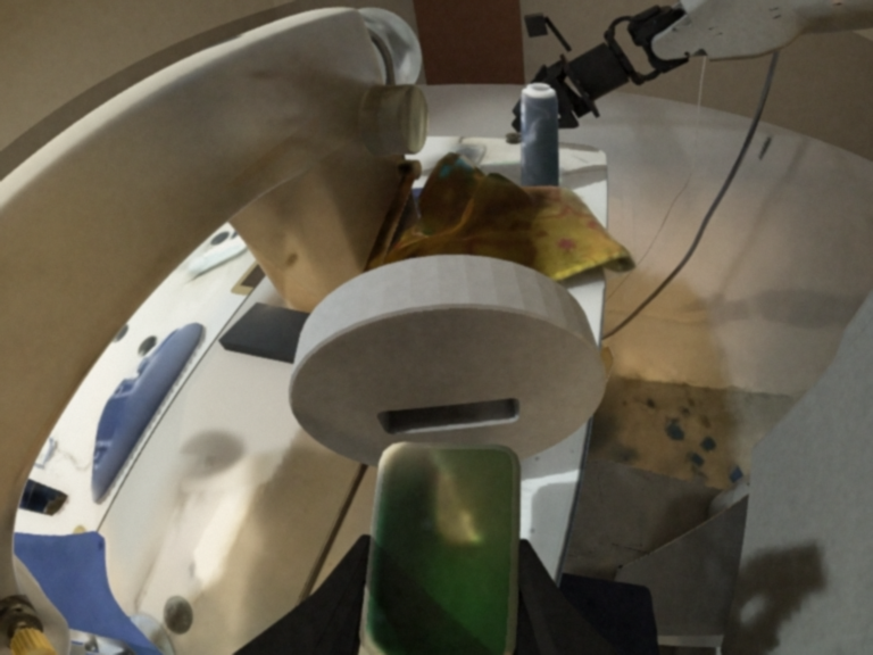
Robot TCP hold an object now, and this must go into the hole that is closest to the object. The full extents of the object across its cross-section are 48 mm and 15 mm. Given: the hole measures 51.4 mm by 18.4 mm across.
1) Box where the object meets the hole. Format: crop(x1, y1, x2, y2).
crop(250, 325, 580, 655)
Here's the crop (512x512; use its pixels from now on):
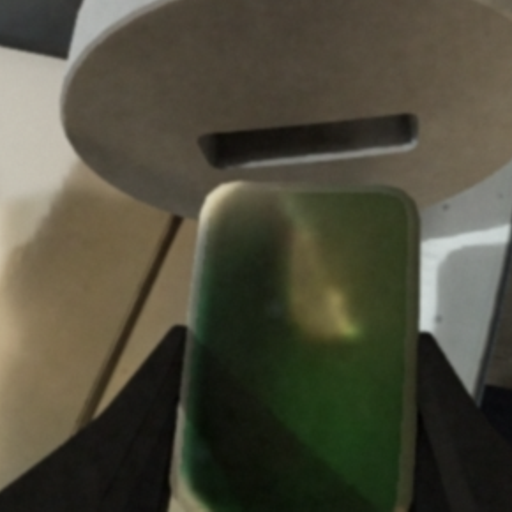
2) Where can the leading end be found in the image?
(312, 189)
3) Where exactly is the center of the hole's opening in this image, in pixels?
(309, 144)
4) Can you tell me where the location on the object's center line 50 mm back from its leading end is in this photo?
(297, 412)
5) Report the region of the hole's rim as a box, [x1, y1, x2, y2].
[193, 111, 420, 170]
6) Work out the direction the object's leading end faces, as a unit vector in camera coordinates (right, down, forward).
[0.07, -0.83, 0.56]
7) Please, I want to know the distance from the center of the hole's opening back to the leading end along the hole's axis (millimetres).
11.7 mm
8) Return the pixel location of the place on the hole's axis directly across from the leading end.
(312, 189)
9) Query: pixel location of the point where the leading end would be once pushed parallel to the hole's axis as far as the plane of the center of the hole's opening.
(310, 144)
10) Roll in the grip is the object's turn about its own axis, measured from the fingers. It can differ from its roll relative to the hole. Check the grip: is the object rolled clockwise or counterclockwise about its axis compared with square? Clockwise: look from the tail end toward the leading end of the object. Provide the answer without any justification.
counterclockwise
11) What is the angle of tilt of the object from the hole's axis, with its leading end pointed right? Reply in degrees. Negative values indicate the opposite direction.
7
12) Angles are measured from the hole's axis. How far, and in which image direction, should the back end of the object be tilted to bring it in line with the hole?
7° to the right
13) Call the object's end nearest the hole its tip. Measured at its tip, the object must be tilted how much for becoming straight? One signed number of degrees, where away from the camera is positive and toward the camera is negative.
+7°
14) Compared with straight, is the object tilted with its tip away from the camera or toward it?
It's tilted with its tip toward the camera.
